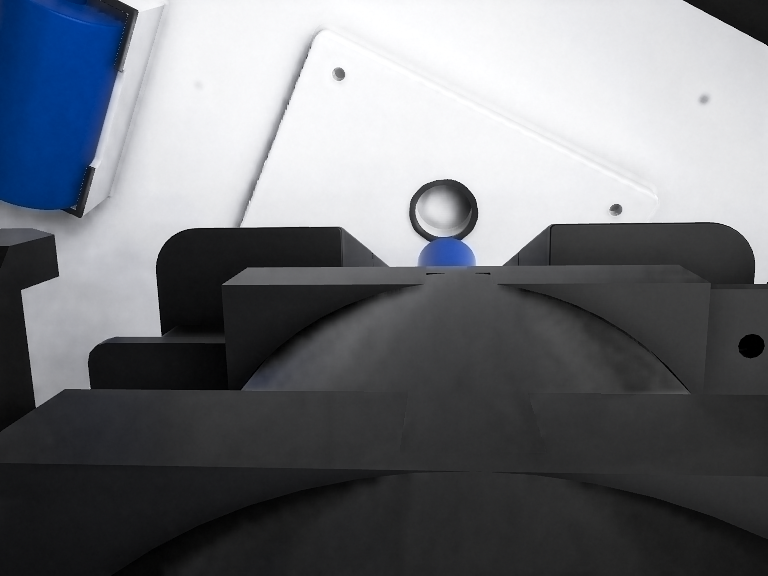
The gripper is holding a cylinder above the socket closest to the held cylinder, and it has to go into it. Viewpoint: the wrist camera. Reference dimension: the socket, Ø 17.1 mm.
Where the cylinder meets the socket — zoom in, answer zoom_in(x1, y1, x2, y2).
zoom_in(350, 130, 530, 310)
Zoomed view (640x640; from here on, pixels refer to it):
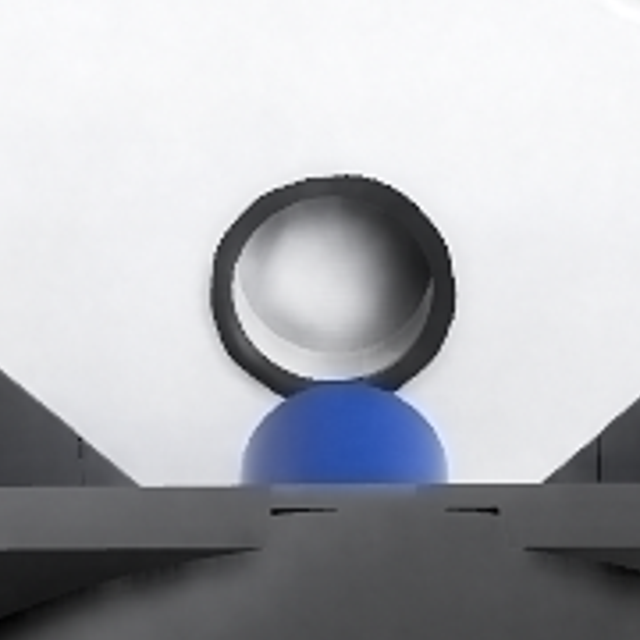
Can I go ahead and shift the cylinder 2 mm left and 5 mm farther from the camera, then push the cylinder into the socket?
Not yet. That move goes the wrong way. Move the cylinder 2 mm left and 5 mm closer to the camera. Then guide it straight in.
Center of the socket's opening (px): (331, 292)
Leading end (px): (344, 477)
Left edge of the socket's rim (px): (231, 286)
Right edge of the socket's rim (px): (433, 297)
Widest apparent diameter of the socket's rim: 201 px
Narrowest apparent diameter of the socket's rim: 187 px
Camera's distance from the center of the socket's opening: 22.3 cm
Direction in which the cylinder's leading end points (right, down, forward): [0.08, -0.45, 0.89]
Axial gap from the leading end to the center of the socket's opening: 26 mm
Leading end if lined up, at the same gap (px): (323, 413)
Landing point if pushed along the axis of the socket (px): (350, 350)
